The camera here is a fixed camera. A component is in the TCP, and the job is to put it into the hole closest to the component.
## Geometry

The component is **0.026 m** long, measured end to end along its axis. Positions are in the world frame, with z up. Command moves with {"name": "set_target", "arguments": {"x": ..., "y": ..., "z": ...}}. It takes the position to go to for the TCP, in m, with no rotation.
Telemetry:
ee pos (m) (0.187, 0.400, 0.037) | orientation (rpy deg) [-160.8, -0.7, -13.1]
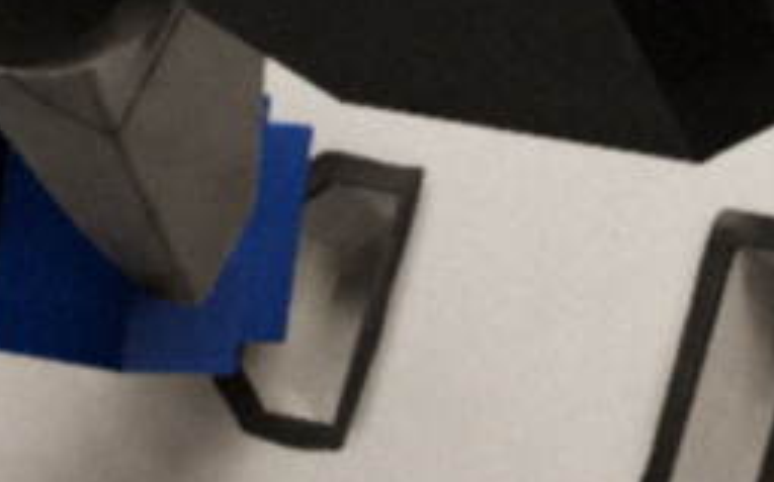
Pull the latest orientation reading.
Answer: [-160.8, -0.7, -13.1]
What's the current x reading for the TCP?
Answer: 0.187 m
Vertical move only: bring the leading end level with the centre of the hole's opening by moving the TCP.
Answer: {"name": "set_target", "arguments": {"x": 0.187, "y": 0.400, "z": 0.032}}
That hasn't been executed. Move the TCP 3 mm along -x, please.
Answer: {"name": "set_target", "arguments": {"x": 0.184, "y": 0.400, "z": 0.037}}
